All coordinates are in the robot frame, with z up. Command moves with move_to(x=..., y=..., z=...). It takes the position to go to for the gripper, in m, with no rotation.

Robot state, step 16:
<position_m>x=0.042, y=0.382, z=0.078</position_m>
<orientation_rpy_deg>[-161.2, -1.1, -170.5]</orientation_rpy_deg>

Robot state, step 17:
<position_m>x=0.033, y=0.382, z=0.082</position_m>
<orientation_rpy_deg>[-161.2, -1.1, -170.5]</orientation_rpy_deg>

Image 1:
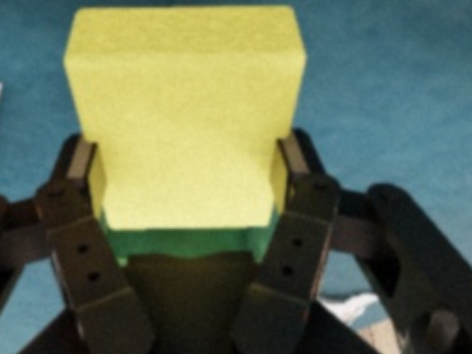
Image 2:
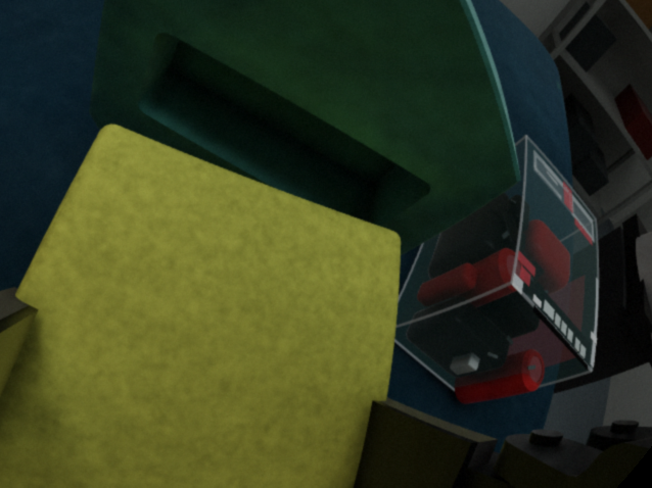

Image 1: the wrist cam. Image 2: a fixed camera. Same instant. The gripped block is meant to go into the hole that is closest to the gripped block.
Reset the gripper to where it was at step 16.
move_to(x=0.042, y=0.382, z=0.078)
